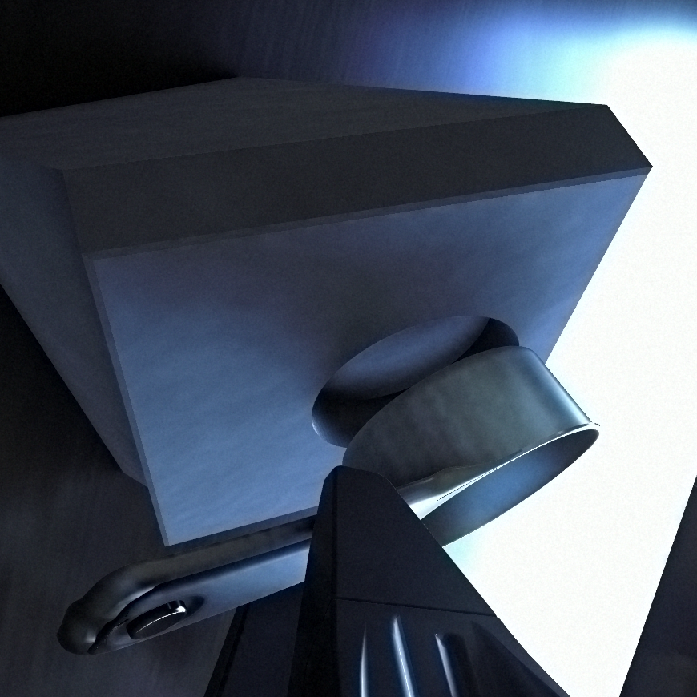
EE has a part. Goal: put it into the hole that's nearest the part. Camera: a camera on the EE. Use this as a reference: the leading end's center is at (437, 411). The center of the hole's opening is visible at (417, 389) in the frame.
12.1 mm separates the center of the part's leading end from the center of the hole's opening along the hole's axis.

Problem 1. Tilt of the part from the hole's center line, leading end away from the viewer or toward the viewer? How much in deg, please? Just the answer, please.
8 degrees toward
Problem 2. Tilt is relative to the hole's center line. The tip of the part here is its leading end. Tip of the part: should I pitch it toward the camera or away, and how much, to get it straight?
Away, 8°
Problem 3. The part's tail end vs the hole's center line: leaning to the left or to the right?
right
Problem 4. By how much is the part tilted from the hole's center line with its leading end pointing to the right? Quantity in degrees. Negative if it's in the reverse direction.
-7
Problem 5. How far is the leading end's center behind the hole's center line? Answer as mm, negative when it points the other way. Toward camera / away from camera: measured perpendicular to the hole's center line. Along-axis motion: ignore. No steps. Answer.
-7.6
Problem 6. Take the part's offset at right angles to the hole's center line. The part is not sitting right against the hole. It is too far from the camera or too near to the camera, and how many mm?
Too near to the camera, by 7.6 mm.
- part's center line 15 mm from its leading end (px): (469, 462)
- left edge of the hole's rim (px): (317, 434)
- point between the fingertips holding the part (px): (316, 513)
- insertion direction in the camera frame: [-0.34, -0.83, 0.44]
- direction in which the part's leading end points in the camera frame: [-0.48, -0.82, 0.31]
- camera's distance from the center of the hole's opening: 19.7 cm
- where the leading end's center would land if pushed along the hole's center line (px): (419, 372)
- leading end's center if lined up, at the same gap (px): (434, 427)
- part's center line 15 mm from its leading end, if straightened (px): (461, 463)
